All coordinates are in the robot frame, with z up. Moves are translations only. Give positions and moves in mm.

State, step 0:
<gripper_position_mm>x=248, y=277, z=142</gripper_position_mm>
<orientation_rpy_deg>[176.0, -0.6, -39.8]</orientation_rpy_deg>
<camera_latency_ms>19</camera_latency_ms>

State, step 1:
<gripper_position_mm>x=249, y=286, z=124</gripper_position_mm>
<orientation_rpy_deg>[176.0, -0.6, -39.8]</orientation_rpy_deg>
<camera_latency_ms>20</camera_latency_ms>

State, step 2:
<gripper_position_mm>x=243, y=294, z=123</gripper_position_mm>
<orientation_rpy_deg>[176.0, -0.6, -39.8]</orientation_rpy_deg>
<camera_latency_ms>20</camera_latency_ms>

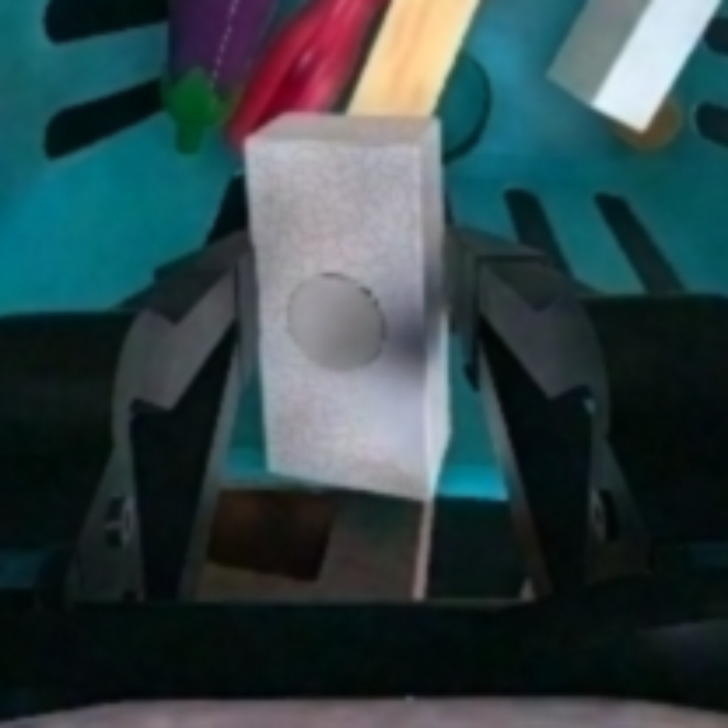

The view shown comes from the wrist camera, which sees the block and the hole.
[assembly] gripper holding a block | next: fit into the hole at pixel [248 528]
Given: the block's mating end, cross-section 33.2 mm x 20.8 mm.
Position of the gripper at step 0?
x=248, y=277, z=142
